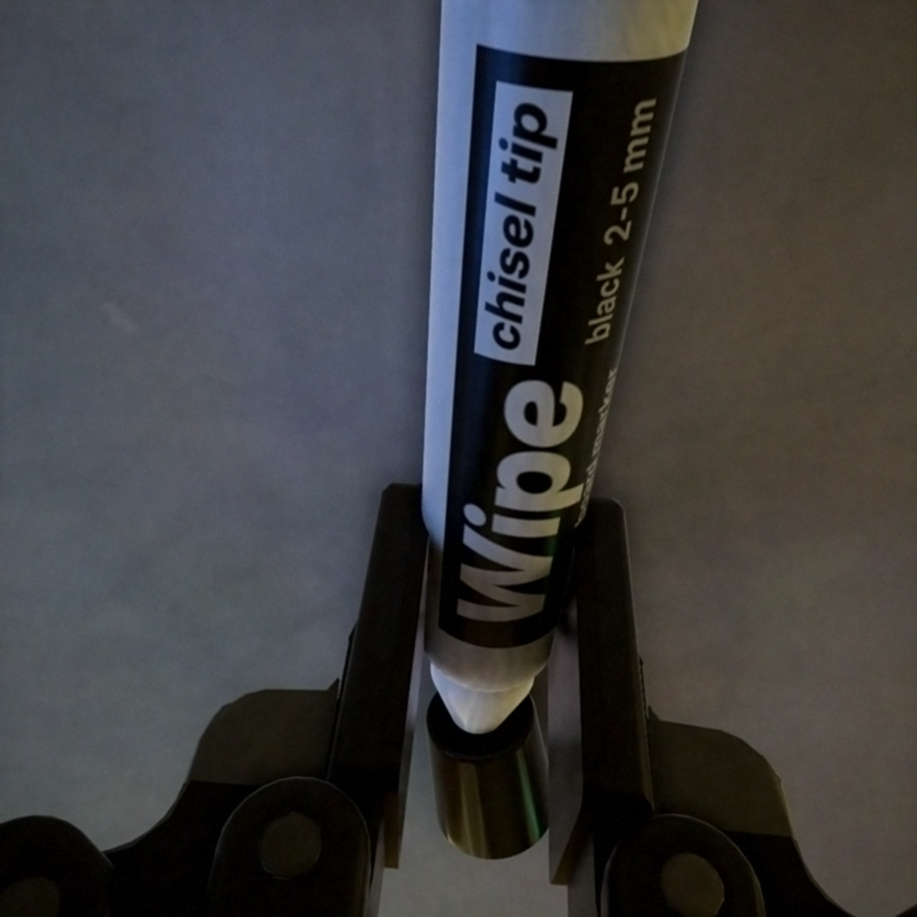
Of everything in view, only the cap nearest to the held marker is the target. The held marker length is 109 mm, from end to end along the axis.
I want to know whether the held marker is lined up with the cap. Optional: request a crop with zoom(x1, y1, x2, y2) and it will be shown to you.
zoom(280, 380, 710, 810)
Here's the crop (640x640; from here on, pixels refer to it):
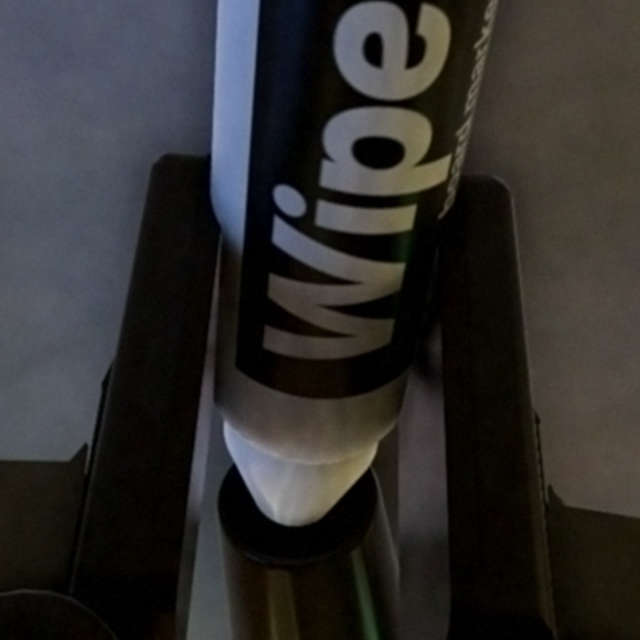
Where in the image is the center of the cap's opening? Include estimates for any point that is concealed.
[297, 495]
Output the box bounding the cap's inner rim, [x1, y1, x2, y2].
[224, 437, 370, 558]
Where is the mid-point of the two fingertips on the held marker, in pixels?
[322, 235]
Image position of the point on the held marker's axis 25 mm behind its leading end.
[315, 321]
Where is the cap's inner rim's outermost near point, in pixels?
[307, 557]
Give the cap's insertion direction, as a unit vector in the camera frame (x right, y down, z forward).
[0.13, 0.83, 0.55]
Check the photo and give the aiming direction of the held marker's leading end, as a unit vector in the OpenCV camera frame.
[-0.06, 0.77, 0.63]
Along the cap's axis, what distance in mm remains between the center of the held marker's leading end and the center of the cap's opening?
1.8 mm
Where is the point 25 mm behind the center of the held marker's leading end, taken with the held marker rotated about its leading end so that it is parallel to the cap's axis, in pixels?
[260, 301]
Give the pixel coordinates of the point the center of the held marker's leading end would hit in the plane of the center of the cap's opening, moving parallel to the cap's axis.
[295, 501]
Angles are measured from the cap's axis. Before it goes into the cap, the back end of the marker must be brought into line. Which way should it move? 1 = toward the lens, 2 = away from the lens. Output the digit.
2
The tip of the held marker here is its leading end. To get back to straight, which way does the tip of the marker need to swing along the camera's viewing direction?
Toward the camera
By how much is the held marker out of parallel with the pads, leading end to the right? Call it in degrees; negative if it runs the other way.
0
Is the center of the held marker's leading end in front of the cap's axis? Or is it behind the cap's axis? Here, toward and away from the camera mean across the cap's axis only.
In front
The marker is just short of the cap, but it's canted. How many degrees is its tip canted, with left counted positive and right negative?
+10°
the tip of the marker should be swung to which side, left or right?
right
